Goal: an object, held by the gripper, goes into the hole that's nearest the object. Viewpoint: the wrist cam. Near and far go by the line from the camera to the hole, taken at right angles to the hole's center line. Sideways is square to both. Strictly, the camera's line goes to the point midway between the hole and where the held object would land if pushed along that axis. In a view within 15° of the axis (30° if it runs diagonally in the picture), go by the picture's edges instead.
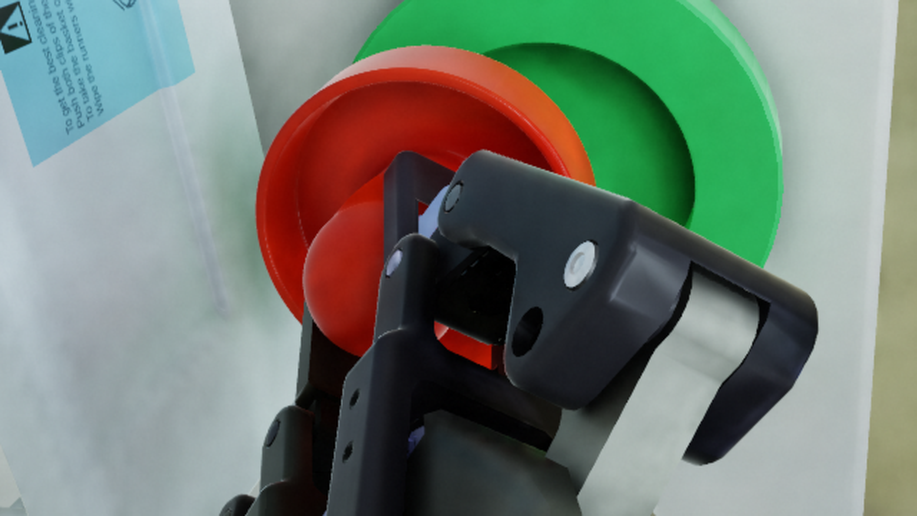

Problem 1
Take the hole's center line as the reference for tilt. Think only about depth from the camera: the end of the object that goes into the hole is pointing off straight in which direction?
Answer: Away from the camera

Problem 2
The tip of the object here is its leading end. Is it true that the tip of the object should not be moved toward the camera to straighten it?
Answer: No

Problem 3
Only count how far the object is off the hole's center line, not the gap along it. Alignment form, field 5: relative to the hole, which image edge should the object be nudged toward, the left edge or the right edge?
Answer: Right edge

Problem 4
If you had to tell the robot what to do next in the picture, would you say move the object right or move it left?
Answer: I'd say move it right.

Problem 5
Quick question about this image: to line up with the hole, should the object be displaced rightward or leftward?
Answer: It should be displaced rightward.
